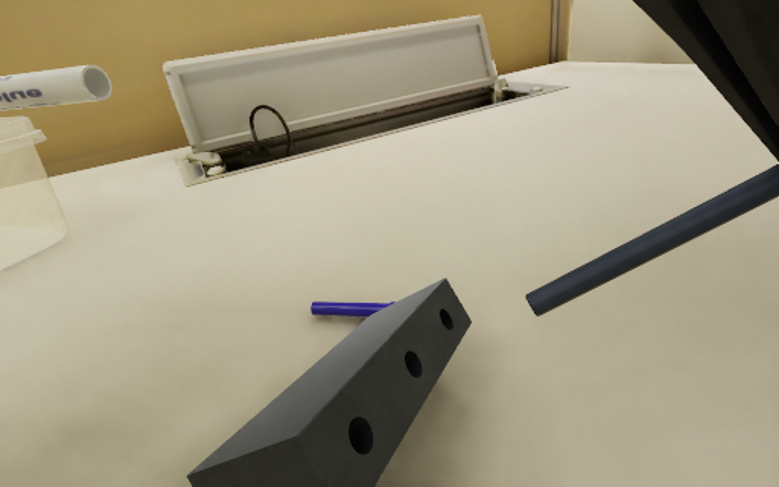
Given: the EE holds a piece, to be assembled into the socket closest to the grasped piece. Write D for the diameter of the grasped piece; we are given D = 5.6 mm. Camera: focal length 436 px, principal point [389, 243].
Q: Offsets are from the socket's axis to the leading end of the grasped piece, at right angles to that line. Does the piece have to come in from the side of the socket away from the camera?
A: Yes

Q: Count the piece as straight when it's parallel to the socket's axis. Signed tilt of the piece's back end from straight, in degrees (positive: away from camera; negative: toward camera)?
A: +14°

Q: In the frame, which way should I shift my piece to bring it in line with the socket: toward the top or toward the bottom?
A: bottom

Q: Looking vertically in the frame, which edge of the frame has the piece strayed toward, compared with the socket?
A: The top edge

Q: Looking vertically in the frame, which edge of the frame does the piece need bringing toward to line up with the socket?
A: The bottom edge

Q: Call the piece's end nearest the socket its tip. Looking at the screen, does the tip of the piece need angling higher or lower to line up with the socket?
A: Higher

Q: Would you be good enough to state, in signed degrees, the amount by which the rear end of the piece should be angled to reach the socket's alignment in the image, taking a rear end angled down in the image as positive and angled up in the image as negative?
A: +4°
